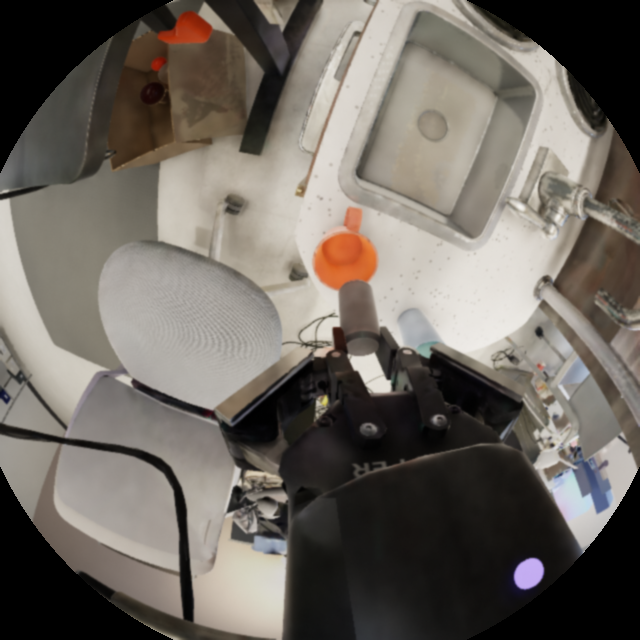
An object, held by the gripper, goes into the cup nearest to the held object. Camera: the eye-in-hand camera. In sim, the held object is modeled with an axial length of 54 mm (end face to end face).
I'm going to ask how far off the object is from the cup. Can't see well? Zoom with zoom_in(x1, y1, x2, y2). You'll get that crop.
zoom_in(230, 180, 440, 390)
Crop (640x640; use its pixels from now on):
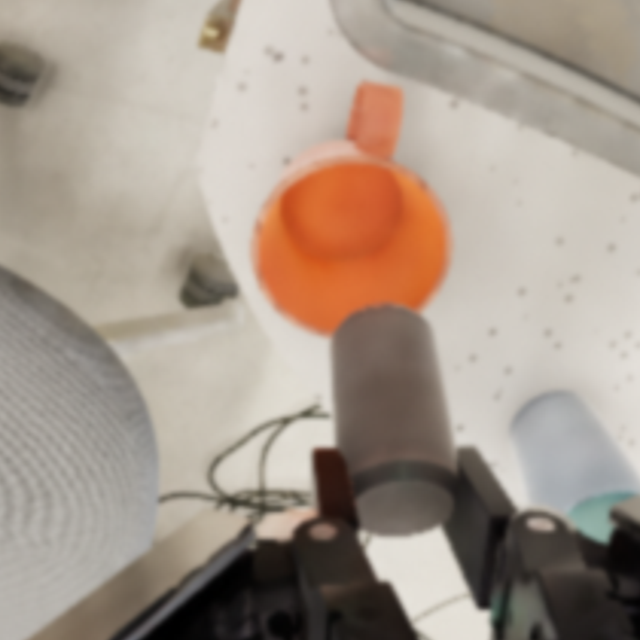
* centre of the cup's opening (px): [353, 253]
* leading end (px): [381, 335]
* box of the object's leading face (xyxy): [334, 300, 428, 368]
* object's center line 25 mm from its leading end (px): [390, 408]
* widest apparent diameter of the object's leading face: 94 px
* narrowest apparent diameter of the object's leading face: 67 px
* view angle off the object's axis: 44.8°
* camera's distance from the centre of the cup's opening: 21.2 cm
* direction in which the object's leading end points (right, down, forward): [0.01, -0.78, 0.62]
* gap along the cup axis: 25.8 mm
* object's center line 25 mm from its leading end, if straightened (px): [394, 389]
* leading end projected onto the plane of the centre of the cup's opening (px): [370, 291]
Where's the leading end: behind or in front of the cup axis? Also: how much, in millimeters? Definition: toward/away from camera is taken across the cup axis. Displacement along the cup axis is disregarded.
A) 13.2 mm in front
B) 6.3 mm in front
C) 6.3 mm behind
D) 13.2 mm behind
D
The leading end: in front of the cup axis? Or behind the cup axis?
behind
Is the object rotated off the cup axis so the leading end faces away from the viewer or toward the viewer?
toward
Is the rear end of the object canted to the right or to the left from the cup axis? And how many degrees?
4.5° left
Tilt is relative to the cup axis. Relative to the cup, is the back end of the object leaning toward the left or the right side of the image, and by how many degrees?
Toward the left side, 4.5 degrees
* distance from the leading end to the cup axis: 13.4 mm
